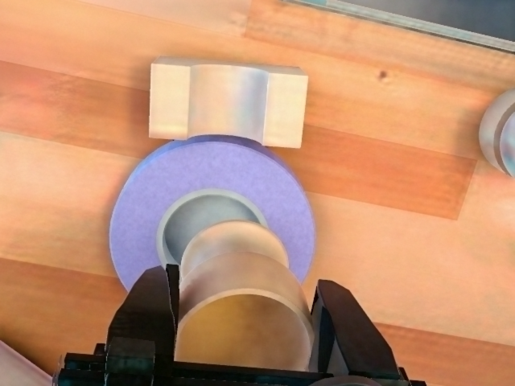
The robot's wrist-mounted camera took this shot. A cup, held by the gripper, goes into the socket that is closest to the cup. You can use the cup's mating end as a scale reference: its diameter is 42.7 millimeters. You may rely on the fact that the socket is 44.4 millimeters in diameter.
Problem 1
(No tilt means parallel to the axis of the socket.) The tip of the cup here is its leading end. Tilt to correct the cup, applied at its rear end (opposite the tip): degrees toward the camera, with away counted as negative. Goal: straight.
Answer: 3°
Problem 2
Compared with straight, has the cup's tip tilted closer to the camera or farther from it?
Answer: Closer to the camera.
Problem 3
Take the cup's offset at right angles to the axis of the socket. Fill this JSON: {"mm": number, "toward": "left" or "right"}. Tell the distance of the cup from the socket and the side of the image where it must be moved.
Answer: {"mm": 8.9, "toward": "left"}
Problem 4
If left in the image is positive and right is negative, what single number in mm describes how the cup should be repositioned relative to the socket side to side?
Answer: +8.9 mm
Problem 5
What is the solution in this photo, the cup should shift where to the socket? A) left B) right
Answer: A
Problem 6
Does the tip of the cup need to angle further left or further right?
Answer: Further right
